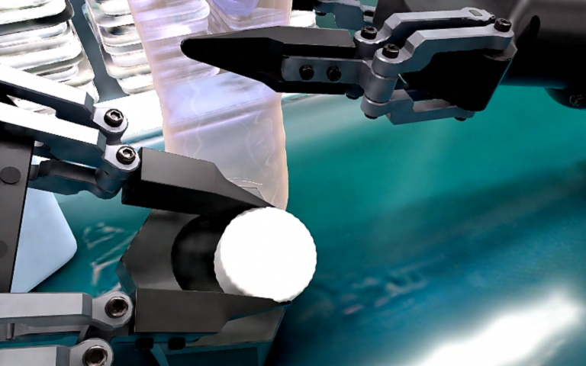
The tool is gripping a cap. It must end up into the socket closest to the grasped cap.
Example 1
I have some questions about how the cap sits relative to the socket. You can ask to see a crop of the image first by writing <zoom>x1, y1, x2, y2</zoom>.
<zoom>120, 116, 370, 366</zoom>
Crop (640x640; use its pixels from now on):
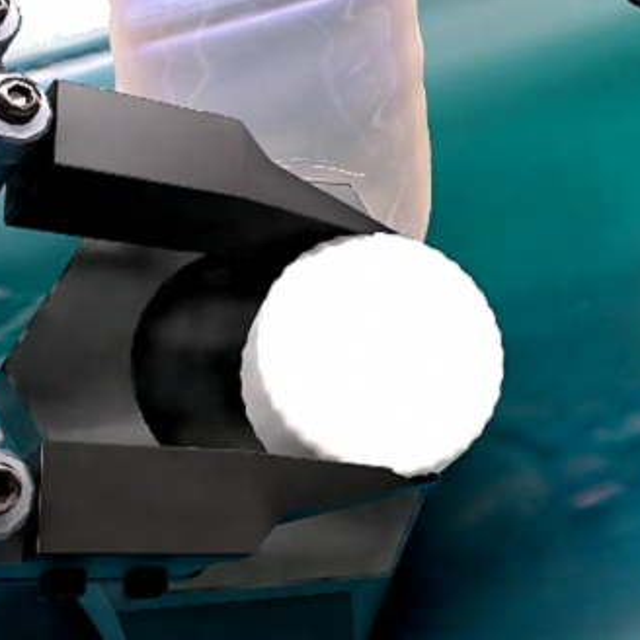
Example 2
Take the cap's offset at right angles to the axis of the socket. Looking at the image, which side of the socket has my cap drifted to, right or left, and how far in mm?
Right, 13.9 mm
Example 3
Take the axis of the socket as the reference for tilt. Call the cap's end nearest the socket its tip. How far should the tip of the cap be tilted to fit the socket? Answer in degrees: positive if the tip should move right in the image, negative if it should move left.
-8°
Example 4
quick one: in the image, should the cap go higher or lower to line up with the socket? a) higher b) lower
a
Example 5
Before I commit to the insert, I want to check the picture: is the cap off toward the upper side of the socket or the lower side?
It's off toward the lower side in the picture.
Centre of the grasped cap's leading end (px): (360, 378)
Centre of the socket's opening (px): (257, 366)
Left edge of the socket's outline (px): (131, 348)
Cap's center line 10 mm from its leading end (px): (376, 358)
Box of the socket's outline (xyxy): [130, 249, 374, 493]
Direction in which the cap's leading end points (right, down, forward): [-0.29, 0.44, 0.85]
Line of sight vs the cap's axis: 22°
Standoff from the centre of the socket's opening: 8.4 mm
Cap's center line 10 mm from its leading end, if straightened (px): (385, 359)
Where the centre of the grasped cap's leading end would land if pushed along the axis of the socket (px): (341, 393)
